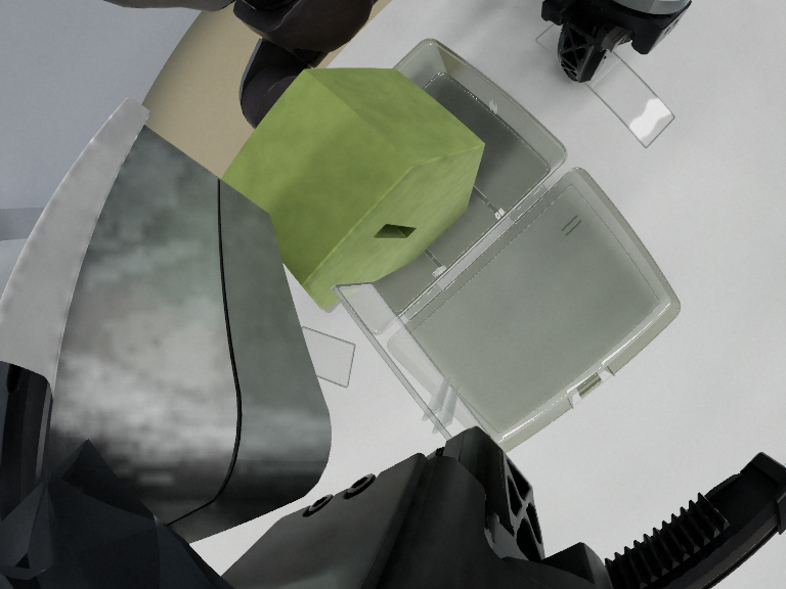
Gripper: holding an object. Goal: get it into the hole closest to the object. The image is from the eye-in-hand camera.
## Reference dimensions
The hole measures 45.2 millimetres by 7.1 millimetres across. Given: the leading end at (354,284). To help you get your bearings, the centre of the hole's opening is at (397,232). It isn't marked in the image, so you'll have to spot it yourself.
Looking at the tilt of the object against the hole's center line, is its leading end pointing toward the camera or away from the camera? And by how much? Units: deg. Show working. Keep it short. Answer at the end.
If it were straight, the object would be seen about 79° from end-on
It's seen about 79° from end-on
Its rear end leans 79 - 79 = 0°
Answer: 0 degrees
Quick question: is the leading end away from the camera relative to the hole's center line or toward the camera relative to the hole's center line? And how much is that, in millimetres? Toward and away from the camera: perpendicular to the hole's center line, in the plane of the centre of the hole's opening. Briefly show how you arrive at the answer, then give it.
Leading end at (354,284), hole at (397,232)
Gap along the axis ≈ 7.2 mm
Pushed straight in, it lands at (342,270)
Its miss has a component of 8.8 px toward the camera
Scale that way ≈ 0.59 px/mm
Offset = 8.8 / 0.59 = 14.9 mm
Answer: toward, 14.9 mm
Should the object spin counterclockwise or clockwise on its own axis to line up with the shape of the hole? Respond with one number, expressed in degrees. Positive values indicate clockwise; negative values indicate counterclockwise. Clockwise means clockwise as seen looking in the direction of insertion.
-6
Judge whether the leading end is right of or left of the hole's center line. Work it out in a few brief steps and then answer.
Leading end at (354,284), hole at (397,232)
Gap along the axis ≈ 7.2 mm
Pushed straight in, it lands at (342,270)
Its miss has a component of 67.1 px left
Scale that way ≈ 2.52 px/mm
Offset = 67.1 / 2.52 = 26.6 mm
Answer: left
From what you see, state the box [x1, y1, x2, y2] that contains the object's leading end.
[330, 281, 372, 288]
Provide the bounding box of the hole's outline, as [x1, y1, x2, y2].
[372, 223, 417, 238]
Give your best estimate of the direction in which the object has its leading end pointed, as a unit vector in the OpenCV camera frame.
[-0.60, -0.79, 0.11]
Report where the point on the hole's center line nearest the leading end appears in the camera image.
(409,244)
